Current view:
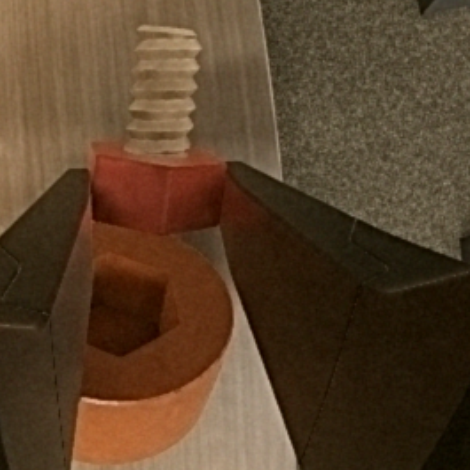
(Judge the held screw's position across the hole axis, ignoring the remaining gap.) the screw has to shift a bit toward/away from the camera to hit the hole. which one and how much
away, 5.7 mm
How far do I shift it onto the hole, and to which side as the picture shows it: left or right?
4.8 mm to the left
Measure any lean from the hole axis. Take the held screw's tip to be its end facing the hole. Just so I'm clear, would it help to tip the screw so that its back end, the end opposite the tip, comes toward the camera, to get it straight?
Yes
